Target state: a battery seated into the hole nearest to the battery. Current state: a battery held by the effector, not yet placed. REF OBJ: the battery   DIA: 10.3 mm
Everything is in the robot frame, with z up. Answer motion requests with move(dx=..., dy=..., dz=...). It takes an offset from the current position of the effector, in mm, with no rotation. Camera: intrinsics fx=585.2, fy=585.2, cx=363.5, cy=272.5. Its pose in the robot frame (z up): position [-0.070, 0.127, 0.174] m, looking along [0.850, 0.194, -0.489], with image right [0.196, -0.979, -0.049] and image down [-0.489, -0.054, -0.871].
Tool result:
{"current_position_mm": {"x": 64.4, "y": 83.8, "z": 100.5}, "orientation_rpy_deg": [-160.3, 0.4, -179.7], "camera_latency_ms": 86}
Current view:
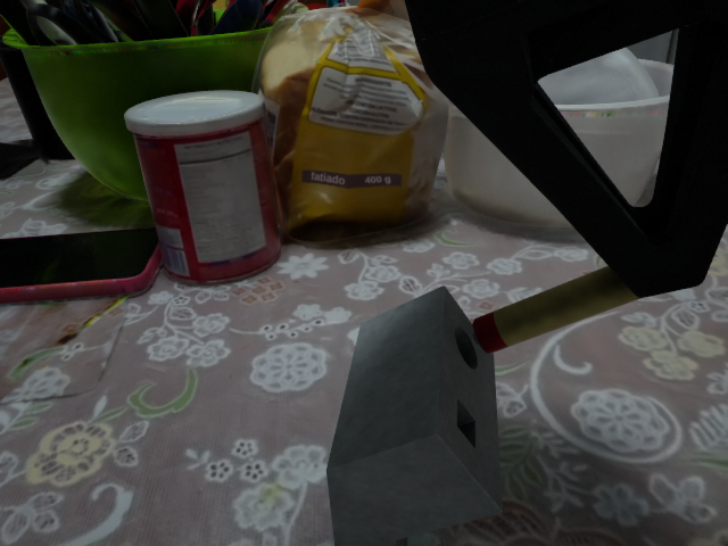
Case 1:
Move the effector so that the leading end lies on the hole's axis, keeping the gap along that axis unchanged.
move(dx=1.9, dy=-1.5, dz=-2.4)
